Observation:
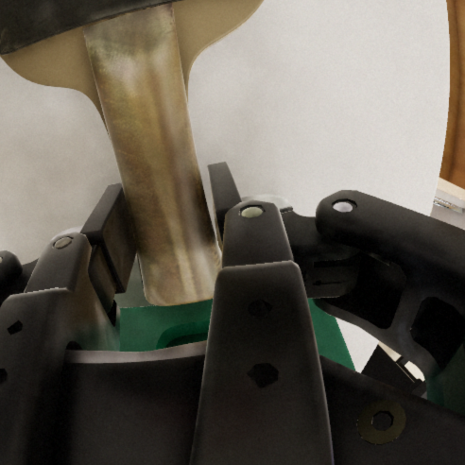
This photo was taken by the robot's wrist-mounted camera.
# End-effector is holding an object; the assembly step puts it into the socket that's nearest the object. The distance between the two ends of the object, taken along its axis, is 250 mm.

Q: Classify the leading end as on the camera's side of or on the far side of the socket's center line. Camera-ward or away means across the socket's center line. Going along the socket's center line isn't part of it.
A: Far side
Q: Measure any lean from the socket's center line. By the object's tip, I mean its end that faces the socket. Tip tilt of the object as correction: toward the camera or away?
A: As correction, the tip should be tilted 19° away from the camera.
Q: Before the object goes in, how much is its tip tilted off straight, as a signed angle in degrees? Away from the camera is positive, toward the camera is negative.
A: -19°
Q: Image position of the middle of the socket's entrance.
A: (200, 347)
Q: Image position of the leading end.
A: (186, 289)
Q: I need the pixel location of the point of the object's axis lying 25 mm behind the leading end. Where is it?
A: (173, 232)
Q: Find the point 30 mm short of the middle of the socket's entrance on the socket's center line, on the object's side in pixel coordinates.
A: (189, 309)
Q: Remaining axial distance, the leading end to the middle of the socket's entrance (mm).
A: 12.9 mm
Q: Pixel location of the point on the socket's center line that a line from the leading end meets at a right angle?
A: (196, 333)
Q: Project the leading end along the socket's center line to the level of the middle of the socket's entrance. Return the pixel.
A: (190, 305)
